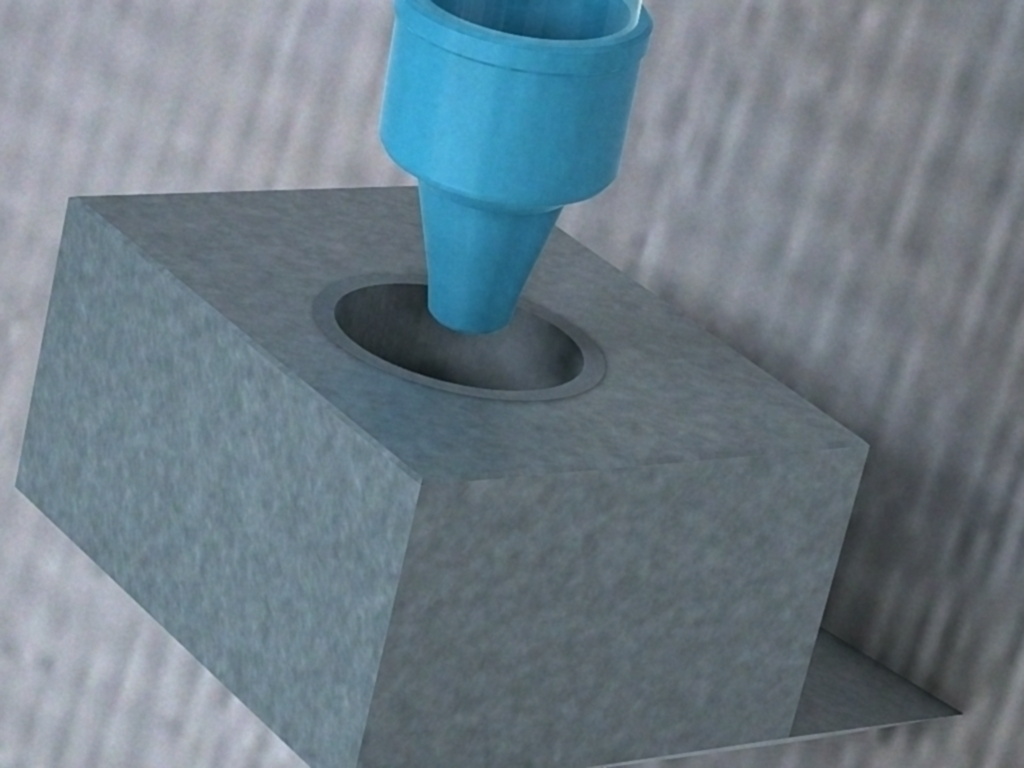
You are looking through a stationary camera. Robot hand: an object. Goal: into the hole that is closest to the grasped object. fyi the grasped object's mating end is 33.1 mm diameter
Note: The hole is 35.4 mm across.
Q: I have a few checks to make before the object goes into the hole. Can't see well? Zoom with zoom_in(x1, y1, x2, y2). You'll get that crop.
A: zoom_in(200, 0, 670, 470)
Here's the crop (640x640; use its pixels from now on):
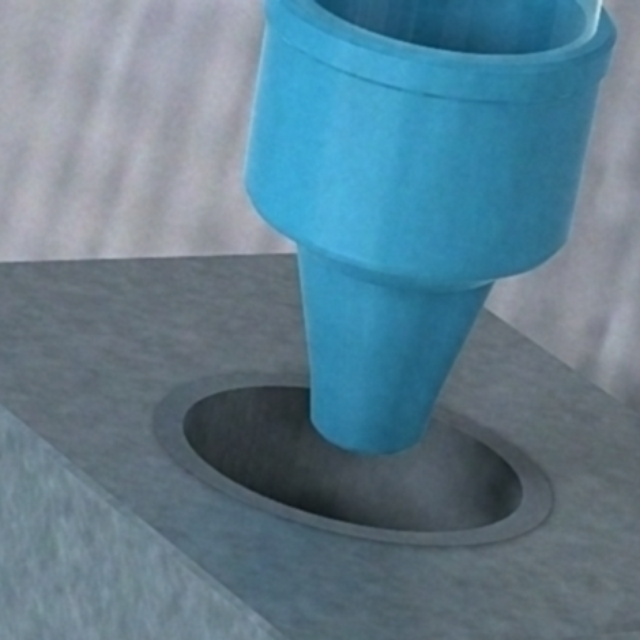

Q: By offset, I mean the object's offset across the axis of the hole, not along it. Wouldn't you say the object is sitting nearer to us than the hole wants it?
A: No

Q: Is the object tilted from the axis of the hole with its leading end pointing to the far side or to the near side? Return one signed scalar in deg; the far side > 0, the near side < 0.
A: 4

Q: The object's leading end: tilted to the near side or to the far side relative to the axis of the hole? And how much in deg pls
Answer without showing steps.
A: far side, 4 degrees
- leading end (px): [365, 434]
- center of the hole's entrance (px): [353, 457]
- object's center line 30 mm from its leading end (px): [413, 163]
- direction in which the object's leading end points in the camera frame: [-0.16, 0.89, 0.43]
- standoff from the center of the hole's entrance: 2.0 mm
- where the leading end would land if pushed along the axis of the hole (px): [361, 452]
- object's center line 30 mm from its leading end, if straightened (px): [429, 160]
